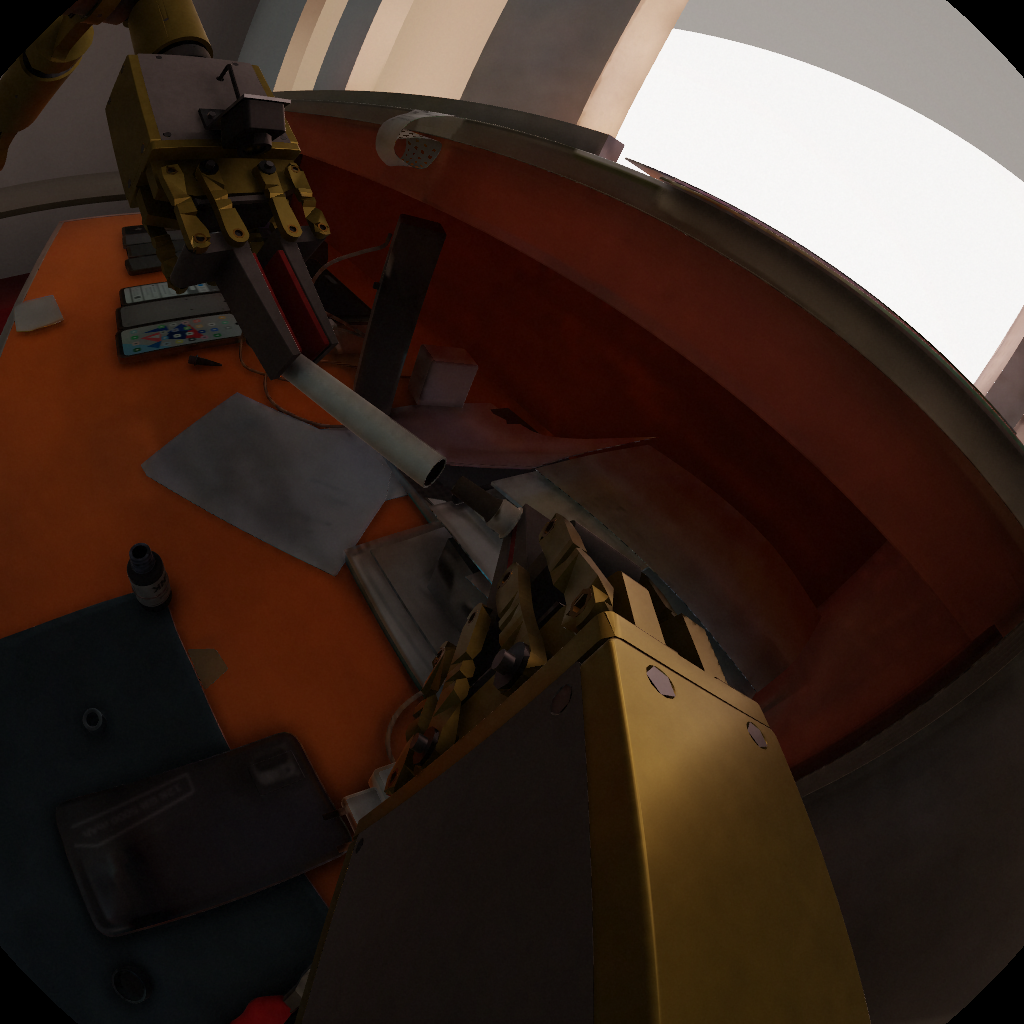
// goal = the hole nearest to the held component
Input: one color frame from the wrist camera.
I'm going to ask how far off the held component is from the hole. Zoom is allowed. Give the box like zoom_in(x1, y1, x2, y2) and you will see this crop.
zoom_in(400, 440, 530, 570)
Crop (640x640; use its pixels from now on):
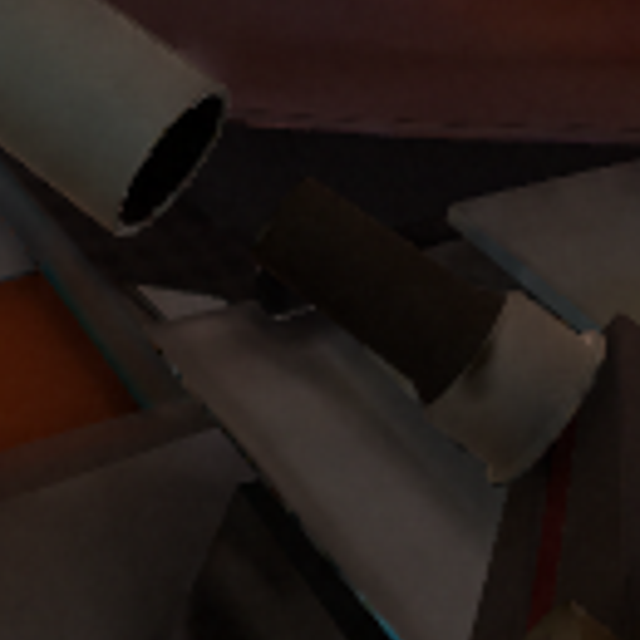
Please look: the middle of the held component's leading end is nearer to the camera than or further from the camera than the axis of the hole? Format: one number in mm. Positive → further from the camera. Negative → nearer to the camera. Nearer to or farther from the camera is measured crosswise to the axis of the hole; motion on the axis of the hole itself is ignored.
-2.4
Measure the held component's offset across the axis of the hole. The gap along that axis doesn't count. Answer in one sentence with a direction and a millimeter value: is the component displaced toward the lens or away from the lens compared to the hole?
It is displaced 2.4 mm toward the lens.
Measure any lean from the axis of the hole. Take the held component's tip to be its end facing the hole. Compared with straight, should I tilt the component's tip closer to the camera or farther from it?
Farther from the camera.
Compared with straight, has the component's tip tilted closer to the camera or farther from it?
Closer to the camera.
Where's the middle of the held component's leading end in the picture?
[276, 213]
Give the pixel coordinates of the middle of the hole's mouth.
[172, 161]
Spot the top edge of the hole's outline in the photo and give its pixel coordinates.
[220, 96]
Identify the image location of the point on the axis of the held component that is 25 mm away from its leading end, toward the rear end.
[526, 394]
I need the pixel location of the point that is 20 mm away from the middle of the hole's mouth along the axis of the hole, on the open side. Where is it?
[366, 304]
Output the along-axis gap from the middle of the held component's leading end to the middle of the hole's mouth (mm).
10.2 mm
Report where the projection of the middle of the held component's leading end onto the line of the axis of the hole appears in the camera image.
[270, 234]
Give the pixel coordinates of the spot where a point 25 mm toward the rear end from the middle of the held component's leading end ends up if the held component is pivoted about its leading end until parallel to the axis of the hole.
[529, 398]
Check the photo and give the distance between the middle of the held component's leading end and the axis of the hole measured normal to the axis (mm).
2.9 mm
